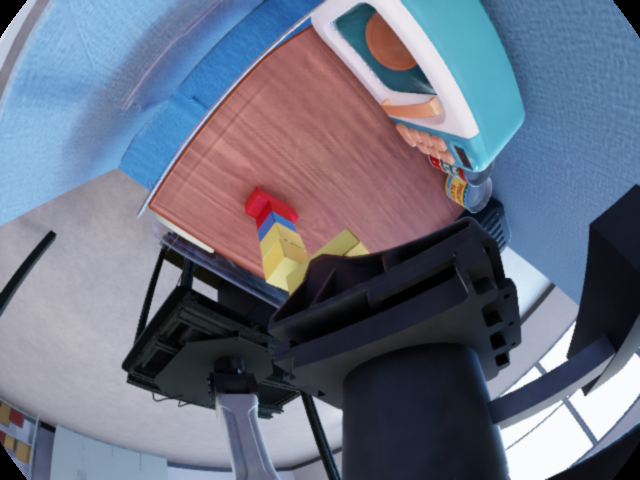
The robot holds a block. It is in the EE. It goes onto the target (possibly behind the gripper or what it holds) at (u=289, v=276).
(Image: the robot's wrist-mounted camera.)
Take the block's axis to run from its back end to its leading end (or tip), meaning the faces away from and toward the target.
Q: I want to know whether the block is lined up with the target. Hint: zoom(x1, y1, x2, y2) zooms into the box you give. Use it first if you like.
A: zoom(220, 140, 420, 340)
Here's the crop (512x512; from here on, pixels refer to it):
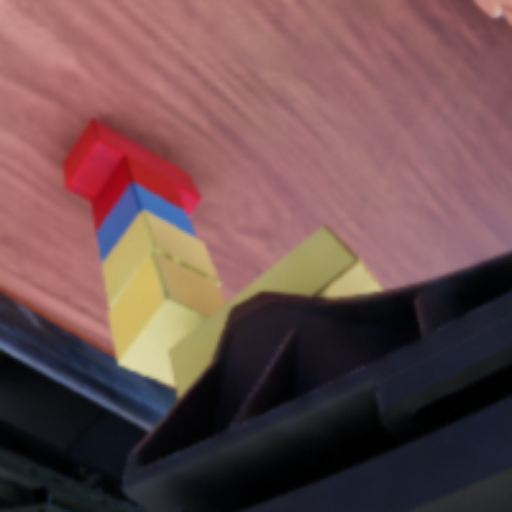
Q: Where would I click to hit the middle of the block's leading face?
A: (273, 319)
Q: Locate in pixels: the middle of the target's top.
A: (178, 348)
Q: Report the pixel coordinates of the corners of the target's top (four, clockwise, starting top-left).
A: (166, 297), (240, 330), (189, 393), (115, 366)
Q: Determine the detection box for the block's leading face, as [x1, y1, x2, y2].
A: [166, 222, 376, 406]
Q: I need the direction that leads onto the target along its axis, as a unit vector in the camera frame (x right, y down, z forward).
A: [-0.29, -0.52, 0.80]
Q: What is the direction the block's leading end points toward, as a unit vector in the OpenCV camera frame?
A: [-0.22, -0.37, 0.90]
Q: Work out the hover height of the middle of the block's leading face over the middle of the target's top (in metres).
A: 0.0109
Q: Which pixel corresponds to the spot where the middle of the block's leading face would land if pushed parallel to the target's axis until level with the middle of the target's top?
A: (262, 298)
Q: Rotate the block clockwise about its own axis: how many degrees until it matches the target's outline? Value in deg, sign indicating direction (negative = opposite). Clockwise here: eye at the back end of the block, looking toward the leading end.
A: -17
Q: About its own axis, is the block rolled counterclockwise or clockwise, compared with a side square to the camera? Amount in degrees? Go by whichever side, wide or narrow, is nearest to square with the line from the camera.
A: 12° counterclockwise
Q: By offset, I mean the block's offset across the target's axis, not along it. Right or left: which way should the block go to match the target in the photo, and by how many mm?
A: Left, 31.1 mm
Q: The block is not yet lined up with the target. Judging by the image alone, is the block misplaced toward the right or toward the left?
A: Toward the right
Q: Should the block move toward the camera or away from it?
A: away
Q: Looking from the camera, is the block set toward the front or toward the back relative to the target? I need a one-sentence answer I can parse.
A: It is set toward the front.
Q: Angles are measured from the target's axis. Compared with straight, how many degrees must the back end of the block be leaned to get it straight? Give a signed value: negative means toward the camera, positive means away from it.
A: +11°
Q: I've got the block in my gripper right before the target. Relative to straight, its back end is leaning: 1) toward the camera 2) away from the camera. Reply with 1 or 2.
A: 1
